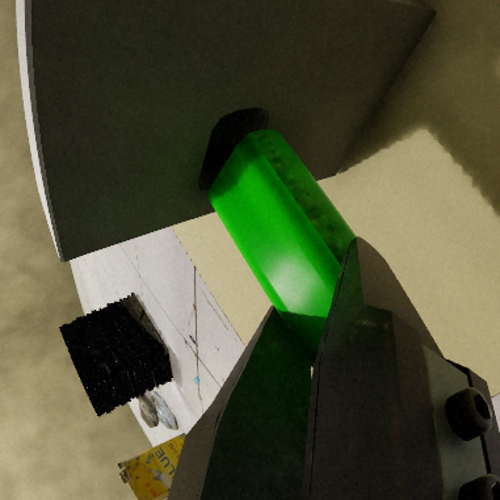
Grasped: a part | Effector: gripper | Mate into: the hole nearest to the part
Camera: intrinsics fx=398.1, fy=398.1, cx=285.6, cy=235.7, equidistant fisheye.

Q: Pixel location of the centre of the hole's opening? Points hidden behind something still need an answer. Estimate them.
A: [232, 151]
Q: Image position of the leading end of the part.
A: [242, 166]
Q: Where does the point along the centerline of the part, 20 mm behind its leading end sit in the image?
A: [290, 236]
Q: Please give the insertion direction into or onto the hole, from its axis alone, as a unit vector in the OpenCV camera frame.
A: [-0.54, -0.78, 0.33]
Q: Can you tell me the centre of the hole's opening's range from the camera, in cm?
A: 9.1 cm
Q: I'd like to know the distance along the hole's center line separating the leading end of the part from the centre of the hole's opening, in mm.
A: 3
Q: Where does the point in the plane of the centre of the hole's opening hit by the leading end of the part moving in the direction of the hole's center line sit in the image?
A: [235, 156]
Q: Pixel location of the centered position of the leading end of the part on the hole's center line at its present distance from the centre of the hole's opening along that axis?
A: [239, 162]
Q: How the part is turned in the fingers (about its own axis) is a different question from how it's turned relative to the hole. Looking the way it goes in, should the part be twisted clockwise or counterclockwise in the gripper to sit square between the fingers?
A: It should be twisted clockwise in the gripper.
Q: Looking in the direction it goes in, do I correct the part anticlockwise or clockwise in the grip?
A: clockwise
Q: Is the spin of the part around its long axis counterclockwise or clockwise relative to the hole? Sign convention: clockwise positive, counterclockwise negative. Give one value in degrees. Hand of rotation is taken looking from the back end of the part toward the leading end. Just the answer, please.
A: 13
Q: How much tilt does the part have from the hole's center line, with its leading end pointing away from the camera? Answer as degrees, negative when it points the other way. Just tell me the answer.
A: -3
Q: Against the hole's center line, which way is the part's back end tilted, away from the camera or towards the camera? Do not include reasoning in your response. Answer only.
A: Away
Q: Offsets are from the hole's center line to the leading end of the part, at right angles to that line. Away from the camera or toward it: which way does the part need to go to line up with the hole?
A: toward
